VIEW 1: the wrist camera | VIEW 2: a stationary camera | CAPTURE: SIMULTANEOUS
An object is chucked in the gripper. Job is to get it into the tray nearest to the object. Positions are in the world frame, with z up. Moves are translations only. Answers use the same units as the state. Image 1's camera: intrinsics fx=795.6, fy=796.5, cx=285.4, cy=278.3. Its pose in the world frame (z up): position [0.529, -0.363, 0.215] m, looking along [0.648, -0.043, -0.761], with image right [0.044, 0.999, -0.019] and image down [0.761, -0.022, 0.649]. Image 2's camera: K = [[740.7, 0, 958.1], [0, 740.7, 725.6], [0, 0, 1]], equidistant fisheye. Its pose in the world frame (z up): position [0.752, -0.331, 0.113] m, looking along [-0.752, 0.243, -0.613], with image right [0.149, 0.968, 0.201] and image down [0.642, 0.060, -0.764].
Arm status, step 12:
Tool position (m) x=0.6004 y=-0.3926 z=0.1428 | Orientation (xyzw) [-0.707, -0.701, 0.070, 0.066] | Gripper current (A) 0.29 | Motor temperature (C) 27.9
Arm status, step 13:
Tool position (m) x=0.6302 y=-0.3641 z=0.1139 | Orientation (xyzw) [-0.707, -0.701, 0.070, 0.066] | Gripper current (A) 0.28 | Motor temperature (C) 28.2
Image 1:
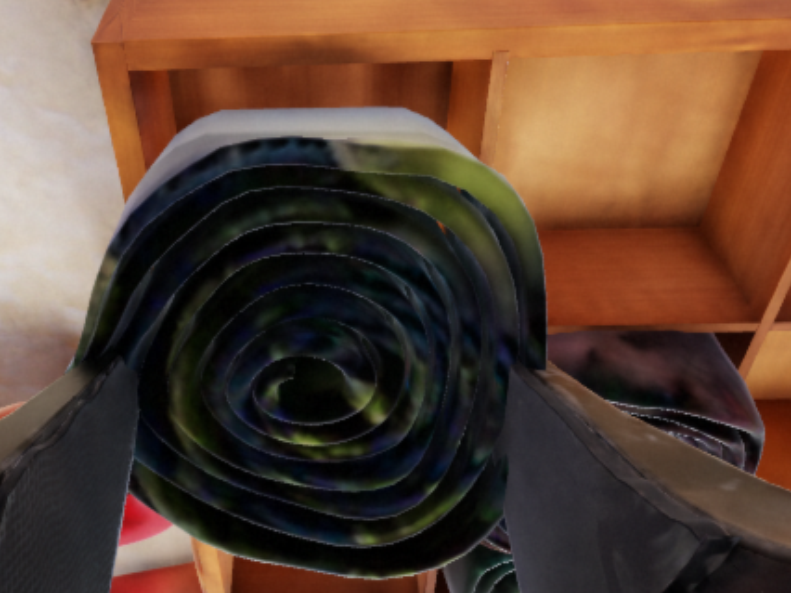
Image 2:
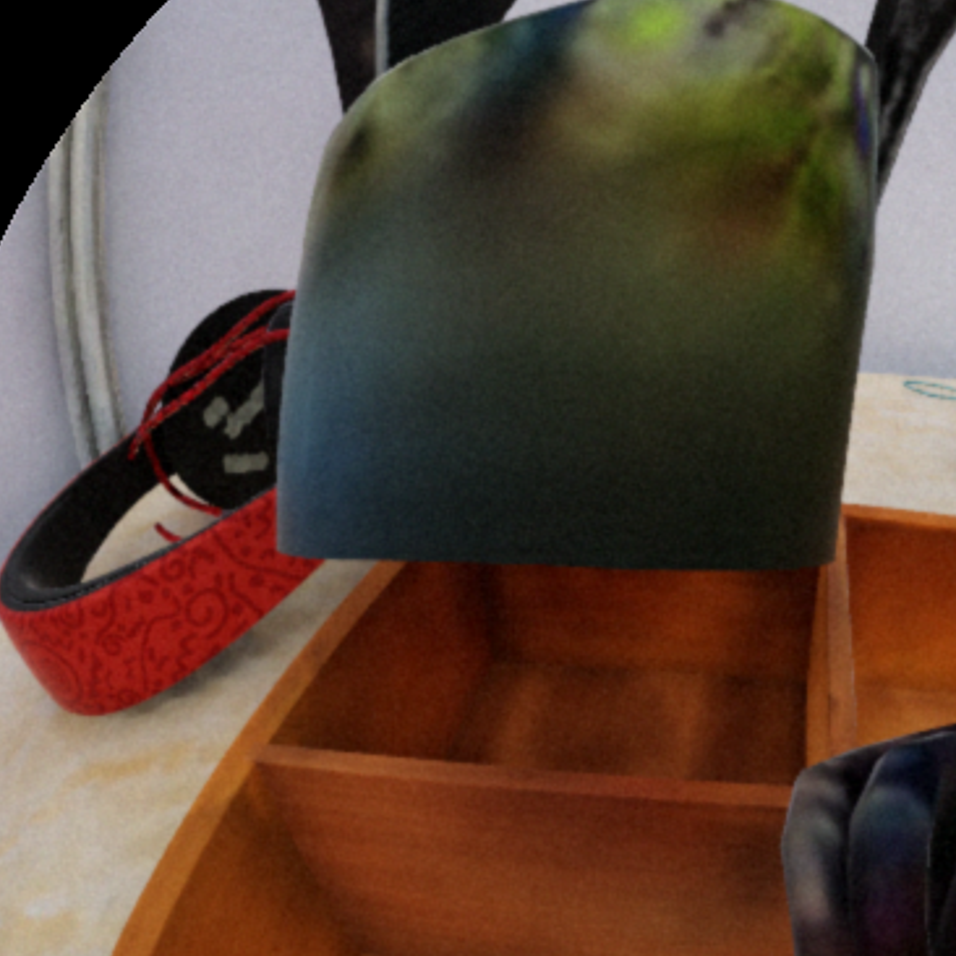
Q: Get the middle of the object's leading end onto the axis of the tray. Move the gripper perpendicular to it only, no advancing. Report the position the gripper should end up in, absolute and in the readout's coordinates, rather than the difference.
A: x=0.6243 y=-0.3637 z=0.1139

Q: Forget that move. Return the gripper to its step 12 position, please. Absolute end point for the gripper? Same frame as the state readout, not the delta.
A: x=0.6004 y=-0.3926 z=0.1428
